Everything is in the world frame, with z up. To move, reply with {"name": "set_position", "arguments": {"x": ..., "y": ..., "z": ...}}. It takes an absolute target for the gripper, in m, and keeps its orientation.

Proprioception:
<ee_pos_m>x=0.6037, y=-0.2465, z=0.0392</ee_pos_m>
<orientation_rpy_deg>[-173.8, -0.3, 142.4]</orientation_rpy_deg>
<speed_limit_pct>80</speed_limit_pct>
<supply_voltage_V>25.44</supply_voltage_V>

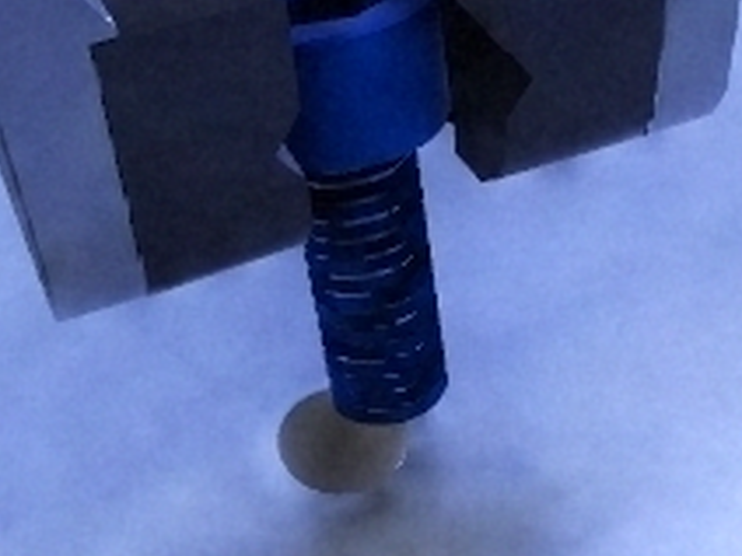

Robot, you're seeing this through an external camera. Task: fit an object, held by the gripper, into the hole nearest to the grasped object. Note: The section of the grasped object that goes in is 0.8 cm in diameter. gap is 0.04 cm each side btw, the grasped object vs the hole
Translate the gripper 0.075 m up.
{"name": "set_position", "arguments": {"x": 0.6037, "y": -0.2465, "z": 0.1142}}
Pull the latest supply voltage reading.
25.44 V
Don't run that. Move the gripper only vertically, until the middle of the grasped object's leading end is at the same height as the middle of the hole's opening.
{"name": "set_position", "arguments": {"x": 0.6037, "y": -0.2465, "z": 0.0357}}
